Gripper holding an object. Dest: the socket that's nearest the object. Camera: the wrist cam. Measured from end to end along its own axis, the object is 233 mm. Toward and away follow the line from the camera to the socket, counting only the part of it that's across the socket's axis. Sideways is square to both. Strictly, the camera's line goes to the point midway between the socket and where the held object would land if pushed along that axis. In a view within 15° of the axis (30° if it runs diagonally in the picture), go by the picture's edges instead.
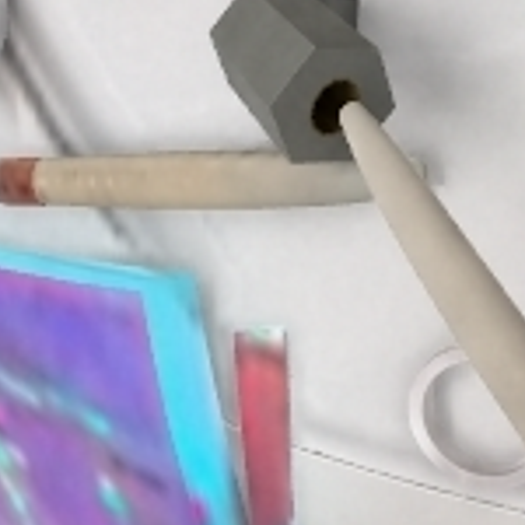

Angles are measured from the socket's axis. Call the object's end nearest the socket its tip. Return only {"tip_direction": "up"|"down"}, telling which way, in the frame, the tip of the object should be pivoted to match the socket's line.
{"tip_direction": "down"}
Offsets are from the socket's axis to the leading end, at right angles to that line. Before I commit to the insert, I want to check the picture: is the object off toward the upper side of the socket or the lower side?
It's off toward the upper side in the picture.
